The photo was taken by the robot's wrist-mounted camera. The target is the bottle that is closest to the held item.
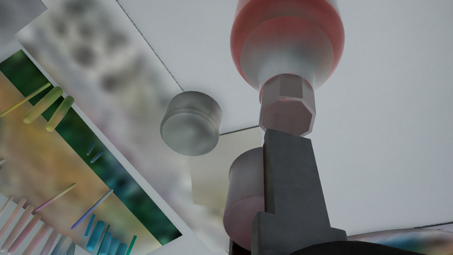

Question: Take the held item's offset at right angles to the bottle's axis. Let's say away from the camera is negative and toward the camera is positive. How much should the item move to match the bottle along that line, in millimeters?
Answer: +4 mm

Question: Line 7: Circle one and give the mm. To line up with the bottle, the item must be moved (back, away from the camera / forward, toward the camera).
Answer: Forward, toward the camera, 4 mm

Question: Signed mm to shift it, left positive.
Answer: -5 mm

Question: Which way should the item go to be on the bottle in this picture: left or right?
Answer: right

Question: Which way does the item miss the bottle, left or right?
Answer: left
